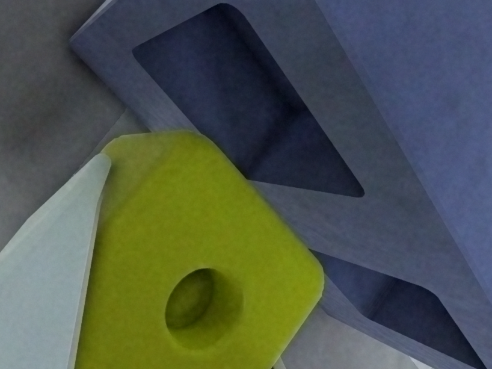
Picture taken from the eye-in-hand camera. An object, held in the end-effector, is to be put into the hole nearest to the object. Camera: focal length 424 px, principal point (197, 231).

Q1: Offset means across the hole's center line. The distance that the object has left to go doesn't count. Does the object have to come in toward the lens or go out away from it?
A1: in
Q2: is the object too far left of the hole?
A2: no
